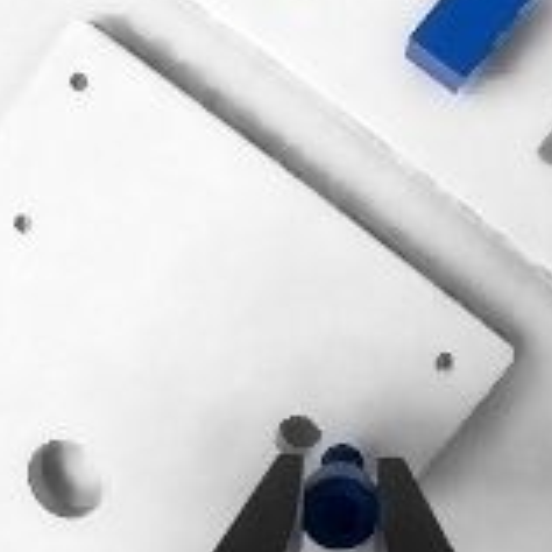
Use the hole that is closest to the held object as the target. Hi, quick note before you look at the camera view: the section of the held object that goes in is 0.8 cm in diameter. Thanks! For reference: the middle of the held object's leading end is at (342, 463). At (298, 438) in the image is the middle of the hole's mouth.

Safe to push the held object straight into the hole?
No. Shift the held object 9.1 mm left and 1.8 mm toward the camera. Then slide it straight in.
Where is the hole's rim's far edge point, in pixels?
(294, 460)
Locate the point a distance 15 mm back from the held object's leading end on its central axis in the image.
(340, 488)
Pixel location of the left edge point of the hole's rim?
(275, 434)
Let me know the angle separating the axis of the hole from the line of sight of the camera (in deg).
16
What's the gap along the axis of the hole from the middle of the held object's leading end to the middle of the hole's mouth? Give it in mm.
4.4 mm
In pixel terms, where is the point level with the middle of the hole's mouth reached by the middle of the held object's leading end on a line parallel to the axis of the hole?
(342, 456)
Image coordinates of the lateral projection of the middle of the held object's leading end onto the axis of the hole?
(296, 444)
